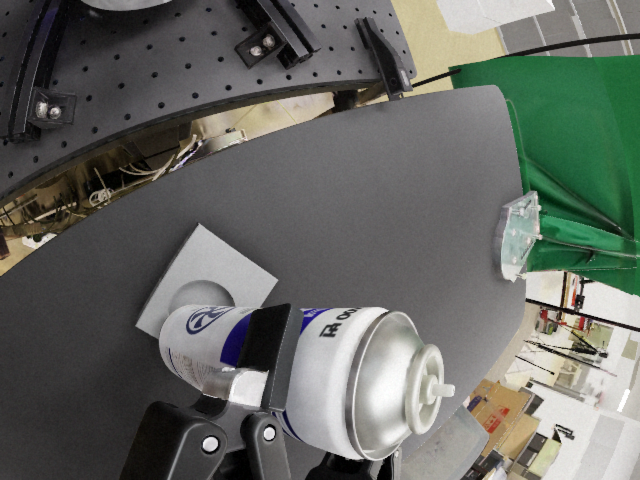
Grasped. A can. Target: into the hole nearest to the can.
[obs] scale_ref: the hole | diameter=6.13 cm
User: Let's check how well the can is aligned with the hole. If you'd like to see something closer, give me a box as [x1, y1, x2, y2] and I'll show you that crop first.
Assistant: [100, 100, 480, 480]
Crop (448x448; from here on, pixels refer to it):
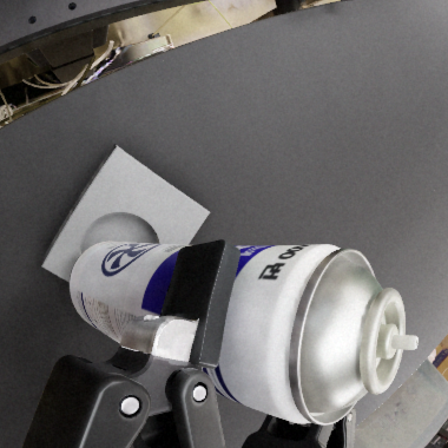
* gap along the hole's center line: 2.5 cm

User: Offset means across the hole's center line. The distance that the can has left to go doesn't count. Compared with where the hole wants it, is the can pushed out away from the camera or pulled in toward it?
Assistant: Pushed out

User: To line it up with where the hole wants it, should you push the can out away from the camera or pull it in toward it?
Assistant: Pull in
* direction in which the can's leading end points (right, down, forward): [-0.76, 0.16, 0.62]
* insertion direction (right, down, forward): [-0.48, -0.13, 0.87]

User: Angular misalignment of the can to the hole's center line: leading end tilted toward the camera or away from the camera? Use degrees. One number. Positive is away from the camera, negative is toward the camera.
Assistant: +14.7

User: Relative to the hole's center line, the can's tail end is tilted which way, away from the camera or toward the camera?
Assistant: toward

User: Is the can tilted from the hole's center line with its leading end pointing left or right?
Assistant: left

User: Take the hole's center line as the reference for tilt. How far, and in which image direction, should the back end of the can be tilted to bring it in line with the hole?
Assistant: 23.3° to the left
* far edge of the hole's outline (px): [128, 288]
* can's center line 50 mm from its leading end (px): [145, 297]
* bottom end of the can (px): [109, 285]
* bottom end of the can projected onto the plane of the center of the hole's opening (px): [106, 269]
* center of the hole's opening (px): [120, 252]
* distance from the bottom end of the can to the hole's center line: 1.8 cm
